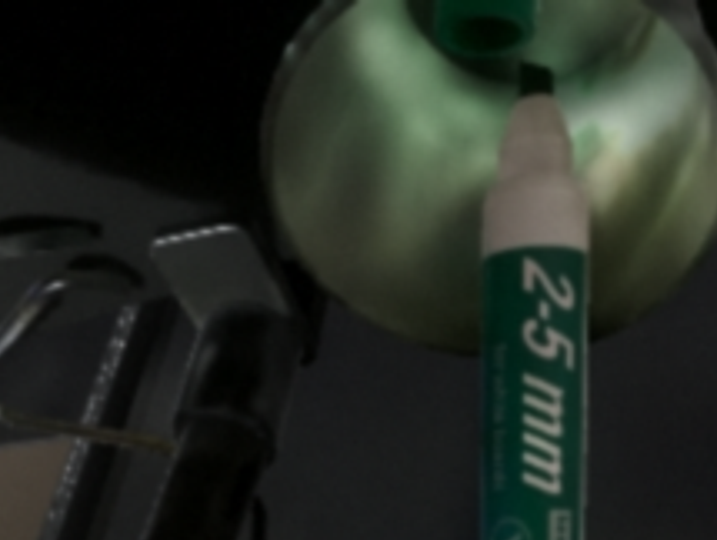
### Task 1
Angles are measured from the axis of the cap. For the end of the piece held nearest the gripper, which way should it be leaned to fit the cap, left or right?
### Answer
left
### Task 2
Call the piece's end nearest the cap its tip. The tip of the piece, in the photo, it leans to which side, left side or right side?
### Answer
left
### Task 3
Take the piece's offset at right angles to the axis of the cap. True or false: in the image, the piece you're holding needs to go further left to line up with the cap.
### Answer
True
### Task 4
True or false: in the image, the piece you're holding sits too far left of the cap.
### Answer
False
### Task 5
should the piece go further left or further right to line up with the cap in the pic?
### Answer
further left
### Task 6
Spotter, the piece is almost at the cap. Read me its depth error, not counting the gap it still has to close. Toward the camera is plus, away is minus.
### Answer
+3 mm
